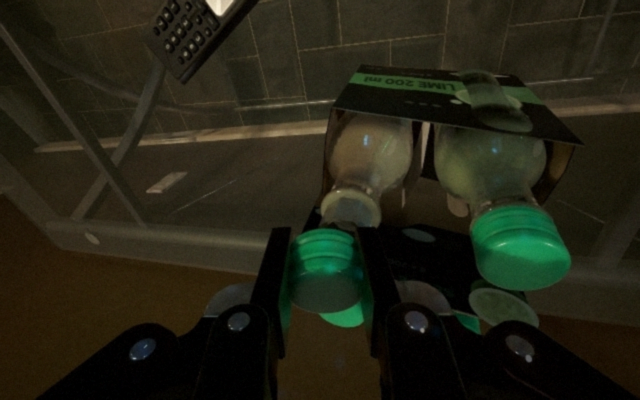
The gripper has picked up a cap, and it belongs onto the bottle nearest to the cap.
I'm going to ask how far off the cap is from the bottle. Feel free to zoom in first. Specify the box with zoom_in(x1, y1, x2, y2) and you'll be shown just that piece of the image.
zoom_in(250, 180, 410, 340)
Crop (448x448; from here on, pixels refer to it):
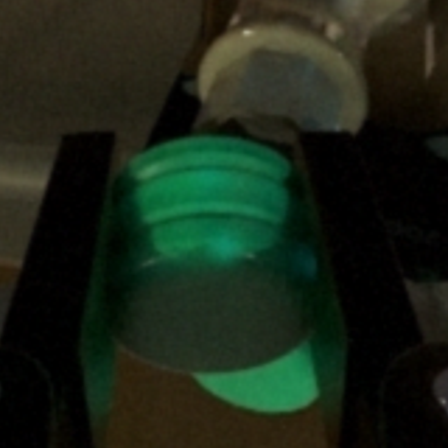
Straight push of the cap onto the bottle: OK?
No. Swing the cap's back end 16 degrees left, pivoting on its leading end. Shift the cap 5 mm right and 1 mm away from the camera. Then slide it straight on.
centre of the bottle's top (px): (258, 163)
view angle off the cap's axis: 50 degrees
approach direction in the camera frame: [0.28, -0.59, 0.75]
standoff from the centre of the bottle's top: 11 mm
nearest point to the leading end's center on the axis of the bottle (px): (239, 222)
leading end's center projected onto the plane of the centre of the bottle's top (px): (229, 145)
